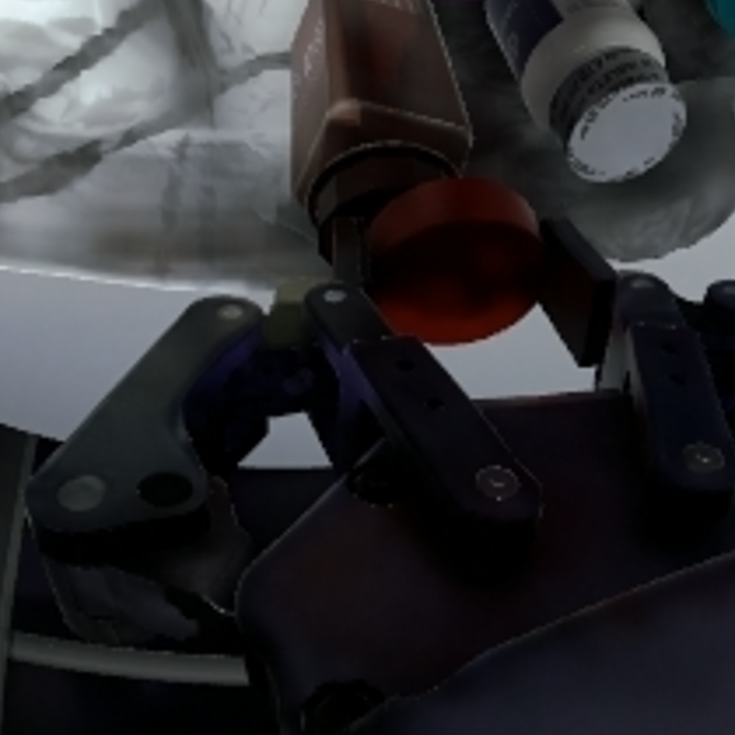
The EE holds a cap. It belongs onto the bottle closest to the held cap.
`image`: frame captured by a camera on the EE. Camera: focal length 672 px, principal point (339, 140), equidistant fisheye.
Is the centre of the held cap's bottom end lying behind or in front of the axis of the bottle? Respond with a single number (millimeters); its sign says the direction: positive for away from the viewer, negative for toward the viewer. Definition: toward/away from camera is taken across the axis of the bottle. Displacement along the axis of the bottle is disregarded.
-1

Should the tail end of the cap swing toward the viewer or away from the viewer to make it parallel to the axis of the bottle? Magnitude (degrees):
9 deg away

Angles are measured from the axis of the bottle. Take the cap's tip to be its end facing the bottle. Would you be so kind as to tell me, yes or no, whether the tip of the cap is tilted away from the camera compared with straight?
Yes
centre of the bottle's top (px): (390, 239)
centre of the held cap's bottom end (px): (451, 247)
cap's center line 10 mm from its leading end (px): (457, 275)
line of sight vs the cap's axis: 43 deg
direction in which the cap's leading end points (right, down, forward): [-0.01, -0.54, 0.84]
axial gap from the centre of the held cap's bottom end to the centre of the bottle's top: 7 mm
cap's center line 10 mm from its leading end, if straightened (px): (458, 279)
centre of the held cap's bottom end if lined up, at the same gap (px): (393, 260)
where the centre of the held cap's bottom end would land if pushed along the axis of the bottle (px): (446, 226)
